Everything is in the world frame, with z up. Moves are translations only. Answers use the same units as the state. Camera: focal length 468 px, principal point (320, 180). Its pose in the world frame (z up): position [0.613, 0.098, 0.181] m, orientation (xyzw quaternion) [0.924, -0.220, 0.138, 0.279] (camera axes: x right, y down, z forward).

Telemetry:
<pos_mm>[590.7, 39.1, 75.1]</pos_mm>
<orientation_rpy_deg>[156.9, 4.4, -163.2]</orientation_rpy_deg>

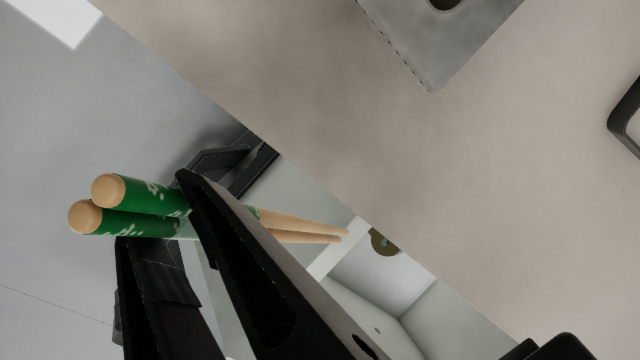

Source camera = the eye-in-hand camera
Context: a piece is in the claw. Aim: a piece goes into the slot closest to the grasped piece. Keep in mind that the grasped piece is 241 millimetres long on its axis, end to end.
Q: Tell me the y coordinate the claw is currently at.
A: 39.1
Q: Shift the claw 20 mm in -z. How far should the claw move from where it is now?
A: [0.0, 0.0, -20.0]
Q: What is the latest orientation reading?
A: [156.9, 4.4, -163.2]
